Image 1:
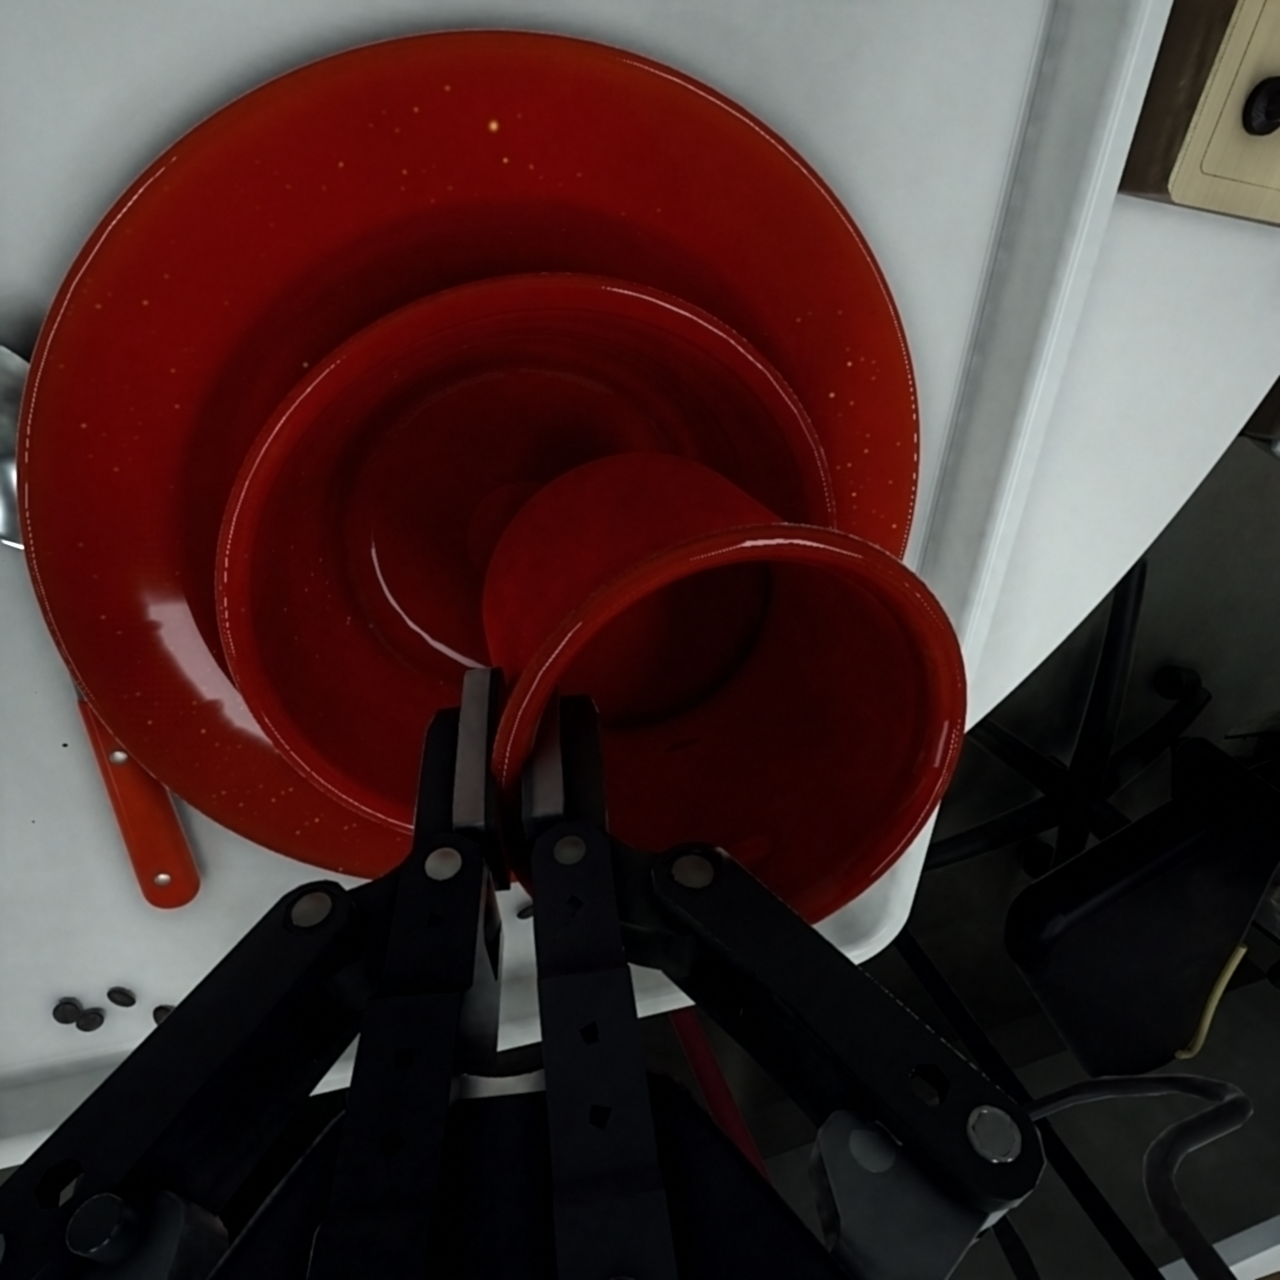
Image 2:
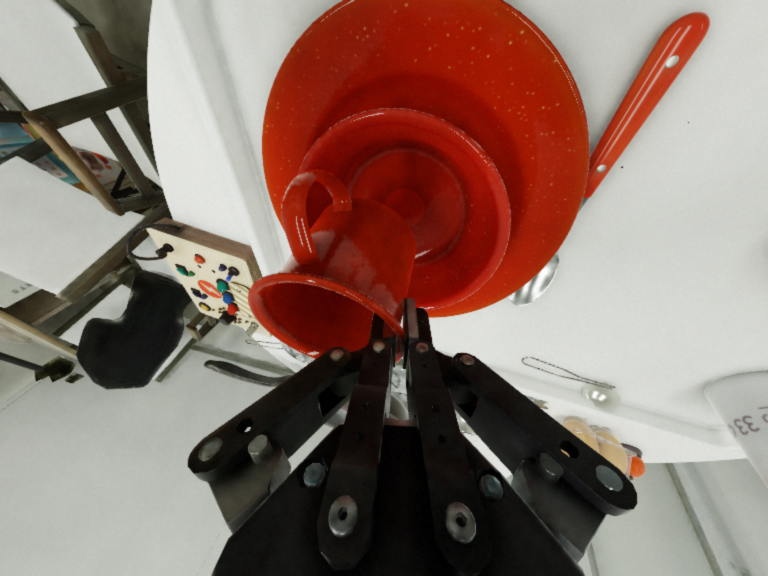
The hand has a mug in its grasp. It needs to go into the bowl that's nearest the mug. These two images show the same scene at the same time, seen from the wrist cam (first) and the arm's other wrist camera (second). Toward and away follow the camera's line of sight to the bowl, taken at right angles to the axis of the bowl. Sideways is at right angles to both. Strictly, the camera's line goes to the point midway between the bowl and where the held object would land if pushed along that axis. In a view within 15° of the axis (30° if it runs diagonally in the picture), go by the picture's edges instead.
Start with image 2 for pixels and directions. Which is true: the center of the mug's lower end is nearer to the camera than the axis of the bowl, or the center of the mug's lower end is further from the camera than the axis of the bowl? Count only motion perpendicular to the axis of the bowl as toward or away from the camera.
further
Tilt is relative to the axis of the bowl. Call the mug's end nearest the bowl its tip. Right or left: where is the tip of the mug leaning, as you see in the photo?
left
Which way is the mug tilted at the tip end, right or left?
Left
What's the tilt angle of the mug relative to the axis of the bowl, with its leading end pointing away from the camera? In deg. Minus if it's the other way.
-3
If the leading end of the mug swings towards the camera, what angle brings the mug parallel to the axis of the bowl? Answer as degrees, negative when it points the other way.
-3
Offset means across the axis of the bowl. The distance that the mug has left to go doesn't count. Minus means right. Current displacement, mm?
16.1 mm
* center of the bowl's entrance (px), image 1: (559, 608)
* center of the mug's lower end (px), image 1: (632, 599)
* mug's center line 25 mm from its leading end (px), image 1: (658, 638)
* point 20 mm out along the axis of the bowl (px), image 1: (577, 645)
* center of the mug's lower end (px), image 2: (366, 244)
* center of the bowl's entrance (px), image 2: (391, 241)
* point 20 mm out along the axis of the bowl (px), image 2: (384, 256)
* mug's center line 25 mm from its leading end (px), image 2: (356, 265)
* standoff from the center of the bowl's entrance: 5.9 mm
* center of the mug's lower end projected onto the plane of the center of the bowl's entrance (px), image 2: (368, 240)
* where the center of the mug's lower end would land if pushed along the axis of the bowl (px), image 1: (626, 589)
